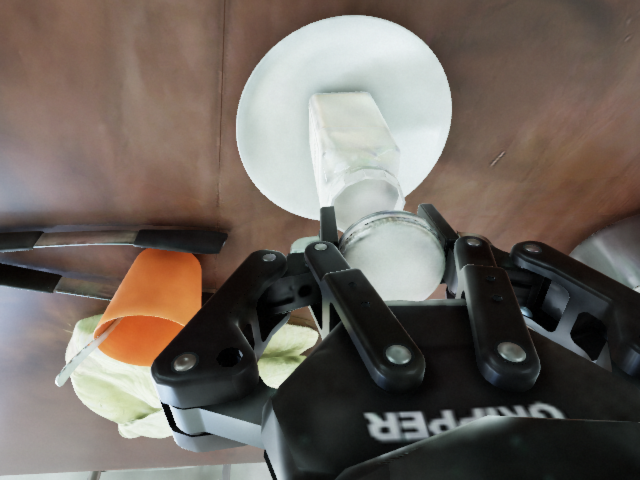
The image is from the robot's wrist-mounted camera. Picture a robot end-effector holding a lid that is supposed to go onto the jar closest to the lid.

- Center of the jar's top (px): (367, 208)
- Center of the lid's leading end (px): (387, 258)
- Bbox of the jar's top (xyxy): [329, 176, 404, 236]
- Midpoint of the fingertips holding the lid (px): (373, 220)
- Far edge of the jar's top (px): (375, 234)
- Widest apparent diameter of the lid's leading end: 108 px
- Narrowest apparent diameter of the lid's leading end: 89 px
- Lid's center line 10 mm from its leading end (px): (391, 271)
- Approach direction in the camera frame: [-0.10, -0.69, 0.72]
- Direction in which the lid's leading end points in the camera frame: [-0.01, -0.48, 0.88]
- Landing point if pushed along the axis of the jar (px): (368, 203)
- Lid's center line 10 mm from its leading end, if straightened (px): (393, 276)

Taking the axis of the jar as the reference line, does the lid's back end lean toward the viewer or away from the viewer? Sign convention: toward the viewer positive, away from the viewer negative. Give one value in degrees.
+16

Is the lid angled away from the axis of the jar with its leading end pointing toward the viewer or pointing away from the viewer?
Away

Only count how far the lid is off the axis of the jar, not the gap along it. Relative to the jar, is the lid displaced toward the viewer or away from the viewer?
Toward the viewer

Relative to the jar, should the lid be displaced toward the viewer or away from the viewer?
Away from the viewer
